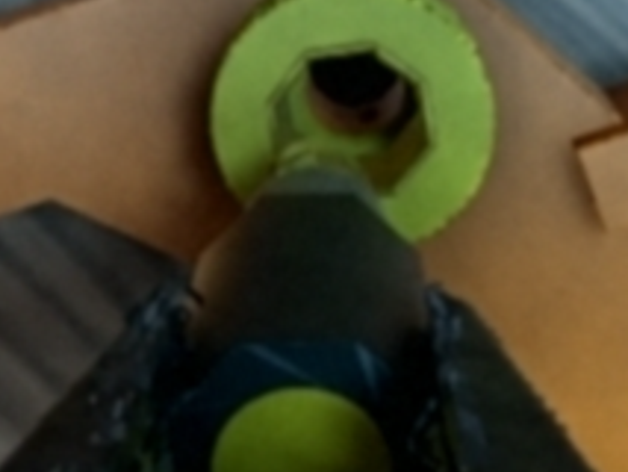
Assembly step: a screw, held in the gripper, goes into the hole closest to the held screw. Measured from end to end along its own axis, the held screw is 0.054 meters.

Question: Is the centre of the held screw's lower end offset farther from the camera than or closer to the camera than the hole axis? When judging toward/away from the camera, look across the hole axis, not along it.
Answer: Farther
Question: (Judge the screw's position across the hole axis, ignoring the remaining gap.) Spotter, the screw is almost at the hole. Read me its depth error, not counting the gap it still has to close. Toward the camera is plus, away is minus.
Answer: -5.5 mm
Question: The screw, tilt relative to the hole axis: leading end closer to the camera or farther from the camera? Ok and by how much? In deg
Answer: 0 degrees
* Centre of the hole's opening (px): [351, 124]
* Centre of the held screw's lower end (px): [317, 179]
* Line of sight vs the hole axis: 20 degrees
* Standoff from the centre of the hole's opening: 4.1 mm
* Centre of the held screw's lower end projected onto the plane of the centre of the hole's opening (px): [319, 166]
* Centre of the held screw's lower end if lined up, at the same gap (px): [351, 136]
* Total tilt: 1 degree
